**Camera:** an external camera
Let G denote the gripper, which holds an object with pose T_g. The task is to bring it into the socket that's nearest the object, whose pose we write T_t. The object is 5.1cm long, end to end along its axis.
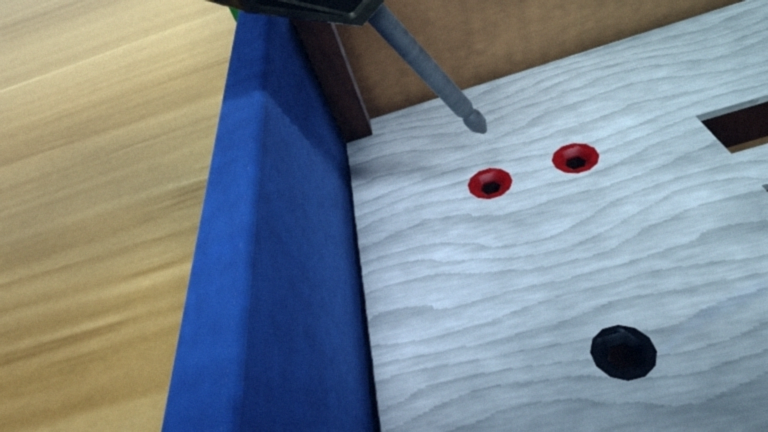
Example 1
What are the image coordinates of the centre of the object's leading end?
(484, 131)
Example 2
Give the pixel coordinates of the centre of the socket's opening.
(489, 183)
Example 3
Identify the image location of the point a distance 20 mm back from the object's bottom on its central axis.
(429, 70)
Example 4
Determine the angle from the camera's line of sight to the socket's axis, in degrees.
46.3 deg
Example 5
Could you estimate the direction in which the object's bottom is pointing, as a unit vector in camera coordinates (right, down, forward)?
[0.64, 0.48, 0.61]
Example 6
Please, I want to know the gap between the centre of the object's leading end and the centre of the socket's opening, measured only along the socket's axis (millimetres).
15.4 mm
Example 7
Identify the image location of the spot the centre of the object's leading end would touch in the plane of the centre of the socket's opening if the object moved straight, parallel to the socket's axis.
(494, 182)
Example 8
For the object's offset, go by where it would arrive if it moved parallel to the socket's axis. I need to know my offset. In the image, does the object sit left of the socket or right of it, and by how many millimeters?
Right of it, 1.0 mm
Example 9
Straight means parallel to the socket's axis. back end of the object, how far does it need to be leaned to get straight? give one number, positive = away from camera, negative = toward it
+5.0°
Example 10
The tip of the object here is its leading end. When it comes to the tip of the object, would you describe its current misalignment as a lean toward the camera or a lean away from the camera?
Away
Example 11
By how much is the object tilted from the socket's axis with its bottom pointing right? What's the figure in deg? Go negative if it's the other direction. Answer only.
+23.4
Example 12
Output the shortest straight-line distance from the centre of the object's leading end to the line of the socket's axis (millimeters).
1.1 mm
